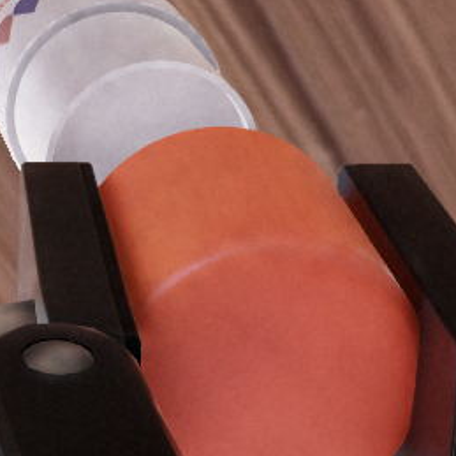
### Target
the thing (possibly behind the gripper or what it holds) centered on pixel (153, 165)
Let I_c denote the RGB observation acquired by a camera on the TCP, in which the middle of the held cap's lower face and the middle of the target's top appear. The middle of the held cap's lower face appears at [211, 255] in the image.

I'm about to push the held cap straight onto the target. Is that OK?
Not yet. Tilt the held cap's tail end 4 degrees right, pivoting on its leading end. Move the held cap 0.001 m left and 0.001 m up in the image. Then slide it straight on.
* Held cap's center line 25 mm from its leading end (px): [270, 382]
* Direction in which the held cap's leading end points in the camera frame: [-0.01, -0.32, 0.95]
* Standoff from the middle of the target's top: 0.021 m
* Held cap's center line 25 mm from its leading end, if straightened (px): [293, 375]
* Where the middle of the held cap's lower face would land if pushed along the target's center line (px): [158, 177]
